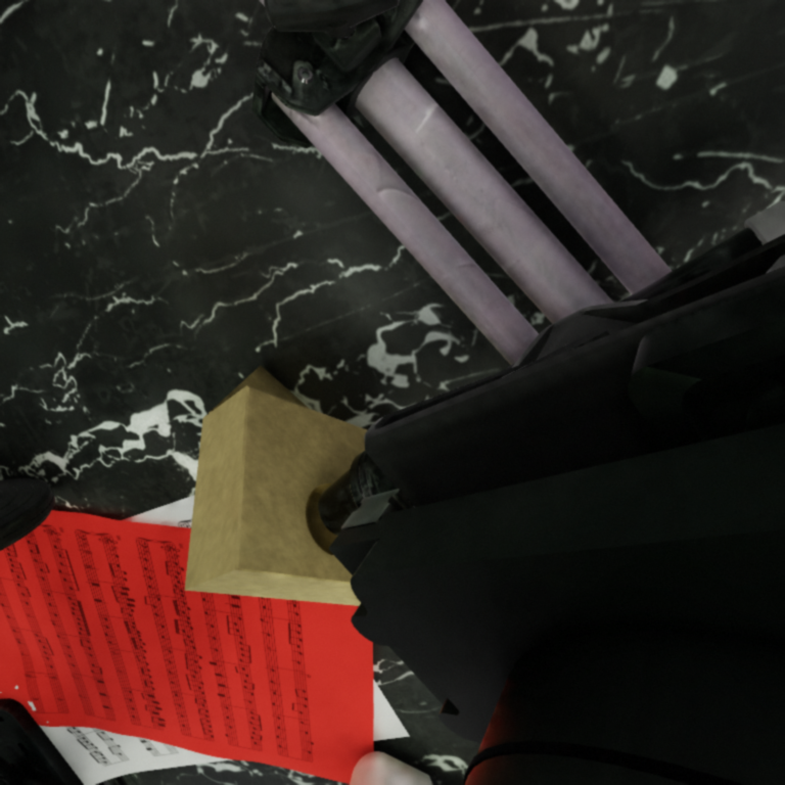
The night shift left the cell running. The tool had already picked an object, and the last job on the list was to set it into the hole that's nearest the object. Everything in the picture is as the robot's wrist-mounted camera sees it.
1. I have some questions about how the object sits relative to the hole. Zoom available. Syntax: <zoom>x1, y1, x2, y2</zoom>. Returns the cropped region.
<zoom>290, 430, 440, 580</zoom>
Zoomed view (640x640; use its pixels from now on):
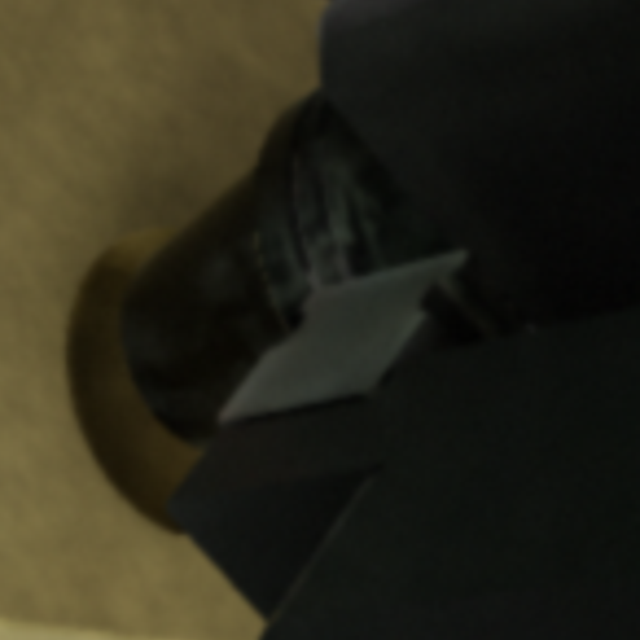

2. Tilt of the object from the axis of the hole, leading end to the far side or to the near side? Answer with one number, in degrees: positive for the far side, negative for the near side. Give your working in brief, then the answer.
If it were straight, the object would be seen about 44° from end-on
It's seen about 48° from end-on
Its tail end leans 48 - 44 = 4° to the far side, so its leading end points to the near side
=> -4

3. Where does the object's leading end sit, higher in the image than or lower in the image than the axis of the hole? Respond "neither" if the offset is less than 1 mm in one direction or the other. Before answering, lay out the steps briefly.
Leading end at (188, 355), hole at (192, 380)
Gap along the axis ≈ 1.6 mm
Pushed straight in, it lands at (176, 360)
Its miss has a component of 24.6 px toward the top of the picture
Scale that way ≈ 11.78 px/mm
Offset = 24.6 / 11.78 = 2.1 mm
=> Higher

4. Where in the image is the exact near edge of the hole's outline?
(80, 429)

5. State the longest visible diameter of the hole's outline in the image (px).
321

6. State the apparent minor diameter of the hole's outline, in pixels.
232

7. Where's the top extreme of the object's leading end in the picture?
(147, 258)

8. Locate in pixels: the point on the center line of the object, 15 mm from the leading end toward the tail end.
(311, 294)

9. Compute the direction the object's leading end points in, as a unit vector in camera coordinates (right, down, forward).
[-0.73, 0.44, 0.52]

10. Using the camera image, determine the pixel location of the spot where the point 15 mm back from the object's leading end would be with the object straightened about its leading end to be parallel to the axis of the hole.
(306, 304)
